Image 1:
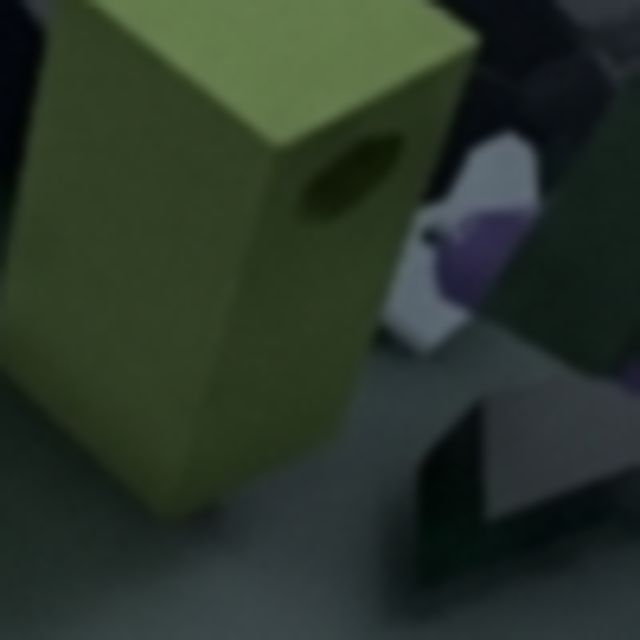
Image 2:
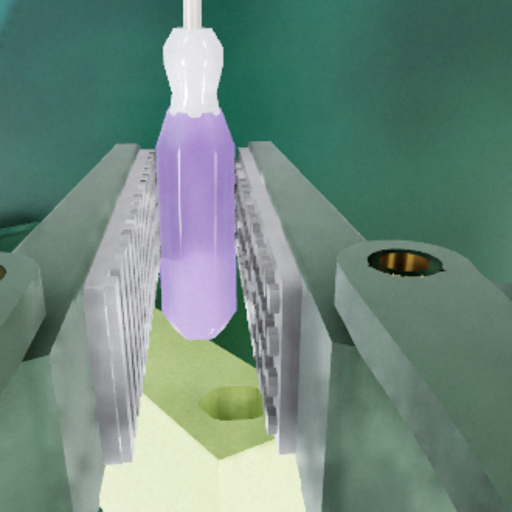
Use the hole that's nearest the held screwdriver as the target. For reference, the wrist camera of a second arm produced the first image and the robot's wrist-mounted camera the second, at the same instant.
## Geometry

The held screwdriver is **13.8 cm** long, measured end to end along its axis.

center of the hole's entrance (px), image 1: [348, 180]
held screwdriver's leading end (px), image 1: [463, 240]
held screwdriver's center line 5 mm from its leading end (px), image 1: [489, 253]
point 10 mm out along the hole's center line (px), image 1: [391, 214]
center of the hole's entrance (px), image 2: [235, 402]
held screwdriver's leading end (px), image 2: [199, 328]
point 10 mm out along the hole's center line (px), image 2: [235, 362]
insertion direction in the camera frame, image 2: [0.00, 0.96, 0.29]
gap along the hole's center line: 18.5 mm
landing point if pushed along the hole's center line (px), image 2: [202, 402]
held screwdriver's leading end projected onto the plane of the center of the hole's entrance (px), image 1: [382, 178]
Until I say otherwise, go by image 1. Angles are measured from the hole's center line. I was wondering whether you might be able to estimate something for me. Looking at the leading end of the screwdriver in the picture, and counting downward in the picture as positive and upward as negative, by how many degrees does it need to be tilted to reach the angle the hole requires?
-8°
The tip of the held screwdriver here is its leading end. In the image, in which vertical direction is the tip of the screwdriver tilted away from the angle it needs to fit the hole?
Down
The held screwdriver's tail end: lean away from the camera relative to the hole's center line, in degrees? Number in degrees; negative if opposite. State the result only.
-4
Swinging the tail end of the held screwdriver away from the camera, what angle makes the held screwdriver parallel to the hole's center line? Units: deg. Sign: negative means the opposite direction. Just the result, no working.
4
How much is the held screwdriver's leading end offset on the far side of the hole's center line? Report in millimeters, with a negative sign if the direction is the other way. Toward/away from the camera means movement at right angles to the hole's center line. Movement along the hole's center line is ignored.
7.2
